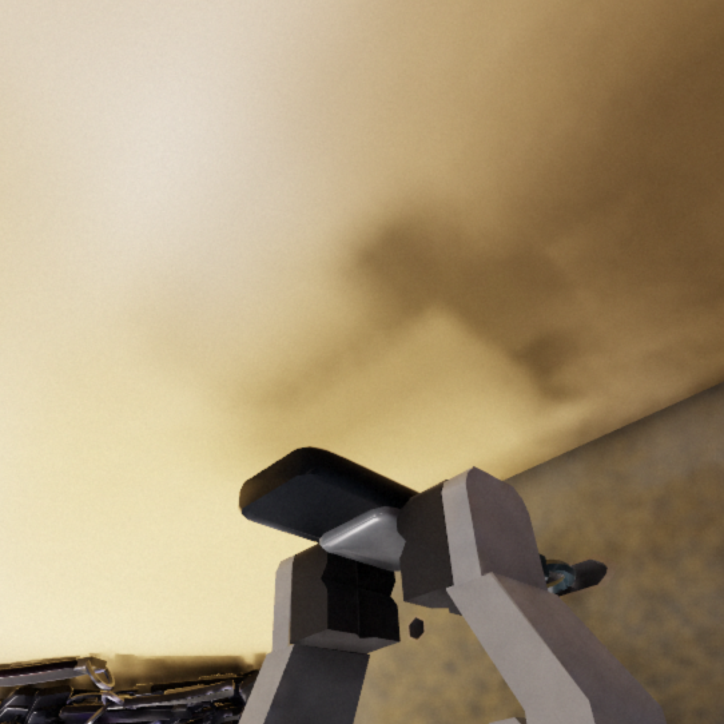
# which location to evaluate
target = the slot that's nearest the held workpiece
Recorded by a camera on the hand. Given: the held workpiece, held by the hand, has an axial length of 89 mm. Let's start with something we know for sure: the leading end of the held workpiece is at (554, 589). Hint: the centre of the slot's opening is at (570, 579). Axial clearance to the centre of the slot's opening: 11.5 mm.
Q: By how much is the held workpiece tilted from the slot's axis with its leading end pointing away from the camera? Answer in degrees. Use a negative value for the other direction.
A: +1
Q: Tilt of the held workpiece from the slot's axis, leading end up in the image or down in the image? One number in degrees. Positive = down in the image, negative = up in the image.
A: -1
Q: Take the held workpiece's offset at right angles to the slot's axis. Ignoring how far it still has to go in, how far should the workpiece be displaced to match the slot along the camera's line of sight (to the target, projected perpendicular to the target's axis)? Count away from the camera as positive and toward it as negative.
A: +3.3 mm
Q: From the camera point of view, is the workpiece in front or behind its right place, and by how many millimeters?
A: In front, 3.3 mm
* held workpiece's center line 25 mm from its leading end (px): (501, 569)
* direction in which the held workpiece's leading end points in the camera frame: [0.65, 0.39, 0.65]
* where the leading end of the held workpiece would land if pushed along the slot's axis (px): (575, 598)
